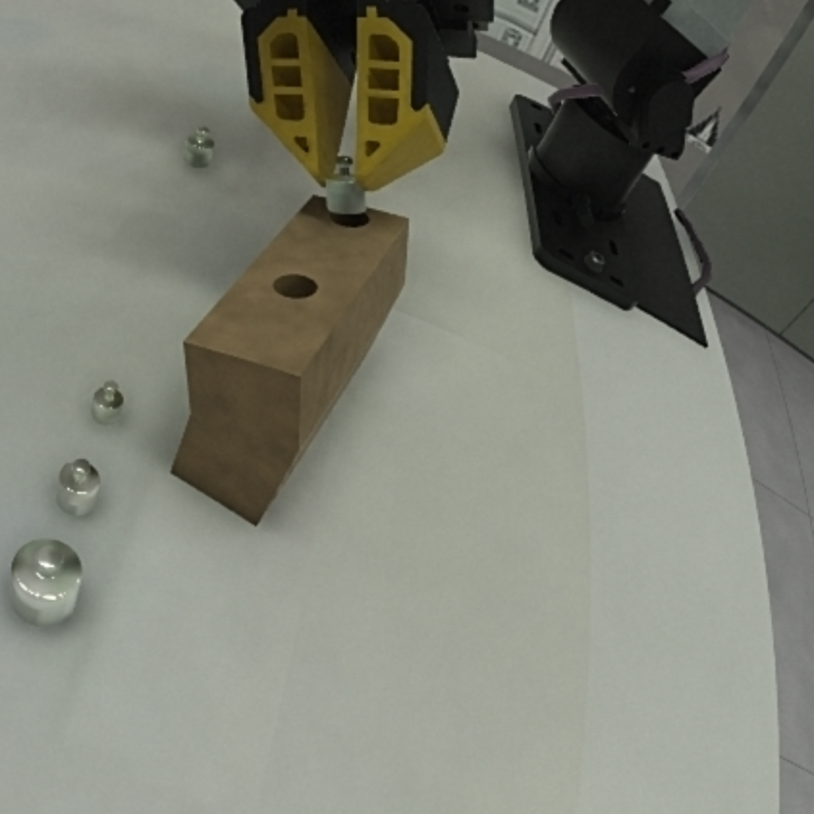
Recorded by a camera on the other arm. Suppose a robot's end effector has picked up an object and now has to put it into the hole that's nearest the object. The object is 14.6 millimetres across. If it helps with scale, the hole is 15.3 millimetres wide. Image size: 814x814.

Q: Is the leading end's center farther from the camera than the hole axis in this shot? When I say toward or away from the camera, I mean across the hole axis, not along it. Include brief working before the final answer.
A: Leading end at (346, 210), hole at (349, 217)
Gap along the axis ≈ 5.7 mm
Pushed straight in, it lands at (346, 222)
Its miss has a component of 5.3 px closer to the camera
Scale that way ≈ 1.21 px/mm
Offset = 5.3 / 1.21 = 4.4 mm
=> No

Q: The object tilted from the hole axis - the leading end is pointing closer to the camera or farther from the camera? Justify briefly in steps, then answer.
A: Leading end at (346, 210)
20 mm back along its center line: (343, 159)
If it were straight, that would be at (346, 163)
The difference has a component of 5.2 px farther from the camera
At about 1.1 px/mm, that's 5.2 / 1.1 = 4.7 mm
Its tail end leans asin(4.7 / 20) = 14° that way, so its leading end points closer to the camera
=> Closer

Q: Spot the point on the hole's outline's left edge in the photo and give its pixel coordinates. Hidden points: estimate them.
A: (329, 216)

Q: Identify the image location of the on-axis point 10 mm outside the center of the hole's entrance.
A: (349, 195)
